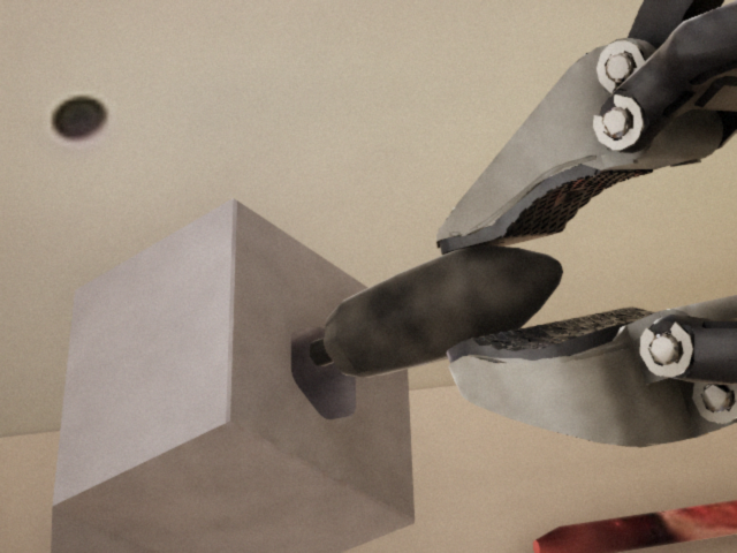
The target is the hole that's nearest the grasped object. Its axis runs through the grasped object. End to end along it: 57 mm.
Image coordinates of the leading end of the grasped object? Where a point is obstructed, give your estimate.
(318, 353)
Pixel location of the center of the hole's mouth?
(324, 372)
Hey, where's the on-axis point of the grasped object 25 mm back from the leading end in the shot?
(416, 318)
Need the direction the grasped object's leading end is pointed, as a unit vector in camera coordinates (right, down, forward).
[-0.76, 0.29, 0.58]
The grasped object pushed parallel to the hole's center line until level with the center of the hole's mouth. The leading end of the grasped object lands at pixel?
(300, 362)
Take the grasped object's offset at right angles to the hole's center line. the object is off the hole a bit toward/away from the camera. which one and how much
toward, 5.9 mm
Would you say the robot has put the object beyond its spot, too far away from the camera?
No
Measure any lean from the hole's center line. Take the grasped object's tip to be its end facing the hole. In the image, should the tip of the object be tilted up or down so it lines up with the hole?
down
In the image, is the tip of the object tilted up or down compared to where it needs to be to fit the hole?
up
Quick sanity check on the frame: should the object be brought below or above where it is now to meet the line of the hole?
Below
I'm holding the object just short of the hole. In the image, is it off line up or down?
up
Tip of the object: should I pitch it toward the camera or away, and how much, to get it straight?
Toward, 5°
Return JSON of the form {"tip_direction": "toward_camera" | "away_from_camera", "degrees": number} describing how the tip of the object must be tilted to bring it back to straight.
{"tip_direction": "toward_camera", "degrees": 5}
